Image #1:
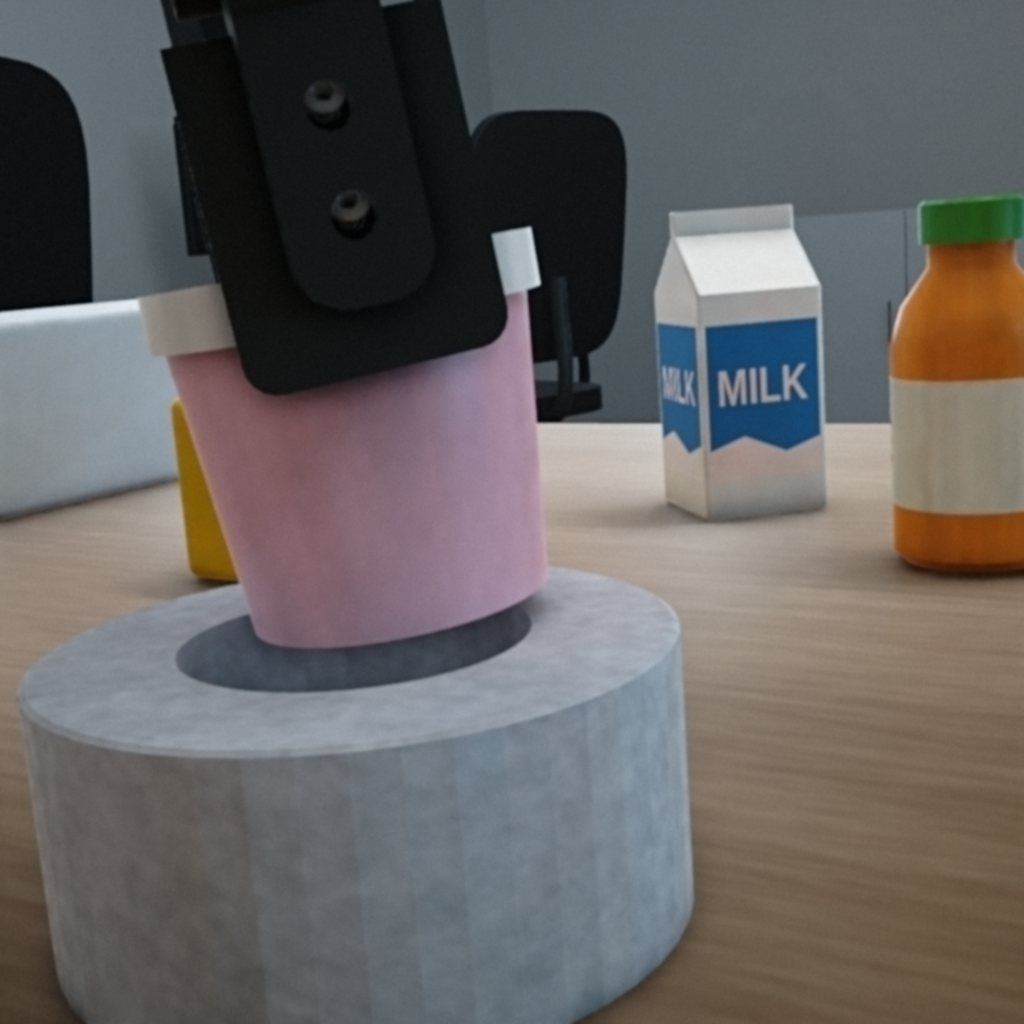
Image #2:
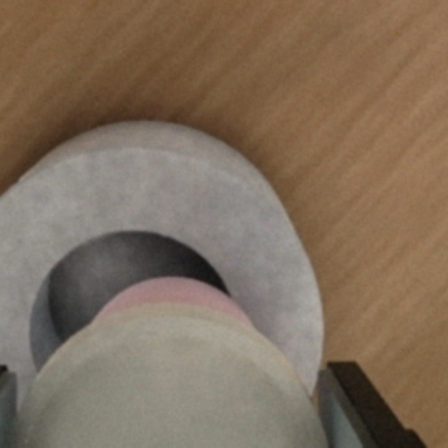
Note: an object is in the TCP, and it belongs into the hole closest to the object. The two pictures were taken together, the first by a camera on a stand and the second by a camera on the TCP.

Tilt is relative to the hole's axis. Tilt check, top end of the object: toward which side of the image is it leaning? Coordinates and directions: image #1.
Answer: Left
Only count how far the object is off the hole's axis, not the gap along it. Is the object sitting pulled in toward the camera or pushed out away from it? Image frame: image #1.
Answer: Pushed out away from the camera, 10.0 mm.
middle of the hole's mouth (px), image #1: (355, 635)
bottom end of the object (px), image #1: (402, 598)
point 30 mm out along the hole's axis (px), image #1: (335, 425)
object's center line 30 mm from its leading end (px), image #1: (363, 400)
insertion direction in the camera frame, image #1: [0.07, 0.98, 0.19]
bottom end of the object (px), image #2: (171, 371)
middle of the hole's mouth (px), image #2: (133, 333)
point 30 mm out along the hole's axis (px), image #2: (120, 399)
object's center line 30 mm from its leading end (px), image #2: (169, 430)
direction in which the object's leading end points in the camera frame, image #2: [-0.01, 0.06, 1.00]
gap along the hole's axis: 2.3 mm
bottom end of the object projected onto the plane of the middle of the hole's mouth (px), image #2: (171, 366)
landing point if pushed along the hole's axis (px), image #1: (403, 613)
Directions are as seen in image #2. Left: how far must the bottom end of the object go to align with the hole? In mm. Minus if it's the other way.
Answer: +10.2
